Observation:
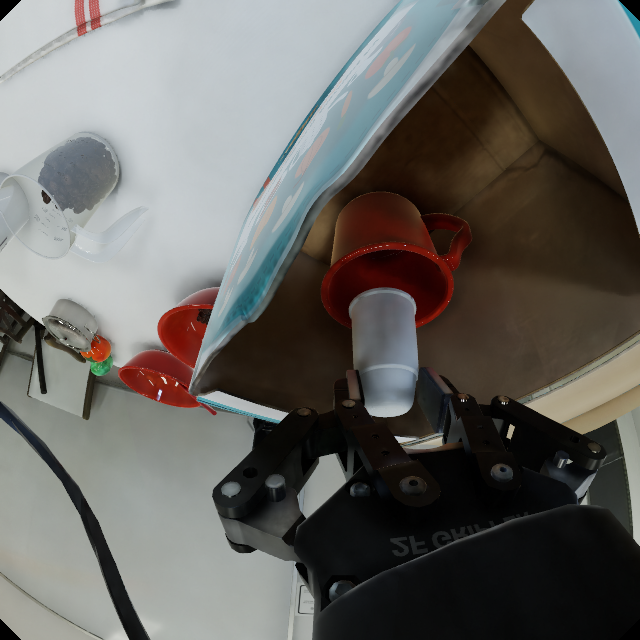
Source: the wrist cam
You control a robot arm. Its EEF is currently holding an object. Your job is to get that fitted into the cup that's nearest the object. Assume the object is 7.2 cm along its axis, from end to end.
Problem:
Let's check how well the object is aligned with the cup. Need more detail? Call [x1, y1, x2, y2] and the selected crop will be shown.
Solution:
[240, 210, 540, 510]
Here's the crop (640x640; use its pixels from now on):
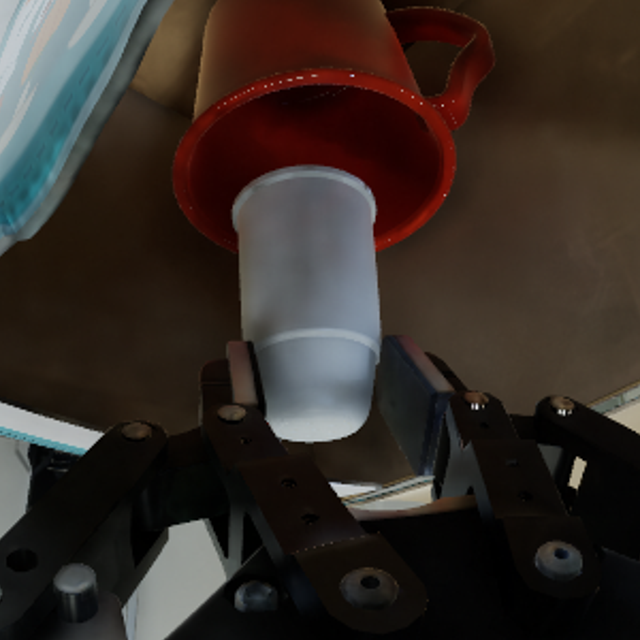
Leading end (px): (303, 209)
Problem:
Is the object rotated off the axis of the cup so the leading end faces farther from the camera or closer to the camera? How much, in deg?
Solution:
1° closer
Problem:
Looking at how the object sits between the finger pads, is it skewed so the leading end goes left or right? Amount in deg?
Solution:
4° right
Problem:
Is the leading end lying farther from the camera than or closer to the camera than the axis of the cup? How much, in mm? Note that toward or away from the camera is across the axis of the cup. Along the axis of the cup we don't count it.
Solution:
5.8 mm farther
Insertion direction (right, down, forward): [0.06, -0.80, 0.59]
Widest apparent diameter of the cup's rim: 260 px
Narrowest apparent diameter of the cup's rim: 173 px
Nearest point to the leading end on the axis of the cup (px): (317, 196)
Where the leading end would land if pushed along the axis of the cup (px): (303, 199)
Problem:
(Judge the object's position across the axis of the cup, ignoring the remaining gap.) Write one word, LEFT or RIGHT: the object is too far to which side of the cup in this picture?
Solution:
LEFT
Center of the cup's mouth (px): (316, 186)
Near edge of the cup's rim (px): (306, 85)
